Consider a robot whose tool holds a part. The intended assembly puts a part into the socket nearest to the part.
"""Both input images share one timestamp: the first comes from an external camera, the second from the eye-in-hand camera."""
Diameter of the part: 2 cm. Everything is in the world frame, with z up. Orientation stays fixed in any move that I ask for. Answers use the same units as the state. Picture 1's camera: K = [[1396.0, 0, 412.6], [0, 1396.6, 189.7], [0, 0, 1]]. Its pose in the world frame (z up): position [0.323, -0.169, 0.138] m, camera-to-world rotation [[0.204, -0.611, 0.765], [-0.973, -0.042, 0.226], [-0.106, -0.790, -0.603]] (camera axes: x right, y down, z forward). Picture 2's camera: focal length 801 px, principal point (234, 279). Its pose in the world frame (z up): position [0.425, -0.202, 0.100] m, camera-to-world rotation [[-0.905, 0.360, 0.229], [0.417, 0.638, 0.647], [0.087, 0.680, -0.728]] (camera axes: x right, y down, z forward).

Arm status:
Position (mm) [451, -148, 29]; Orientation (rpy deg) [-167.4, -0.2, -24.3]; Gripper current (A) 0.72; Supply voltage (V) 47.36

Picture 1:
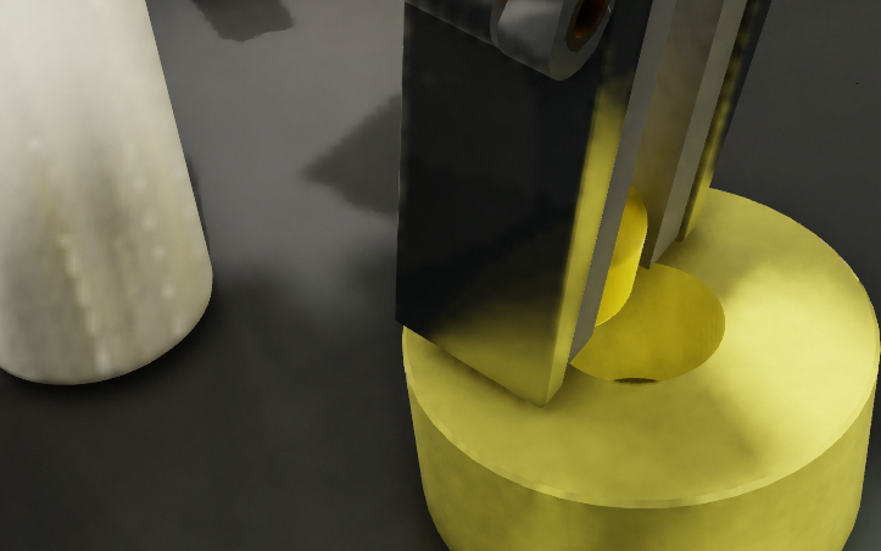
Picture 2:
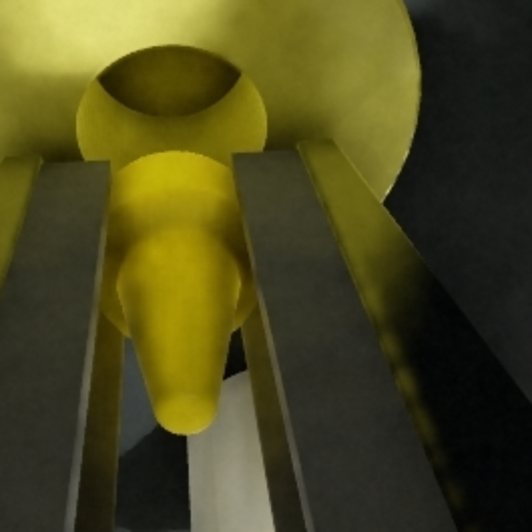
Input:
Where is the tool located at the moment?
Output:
[451, -148, 29]
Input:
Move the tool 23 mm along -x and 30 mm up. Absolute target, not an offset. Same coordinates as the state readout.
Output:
[428, -148, 59]
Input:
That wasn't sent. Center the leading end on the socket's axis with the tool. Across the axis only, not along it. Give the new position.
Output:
[446, -159, 29]
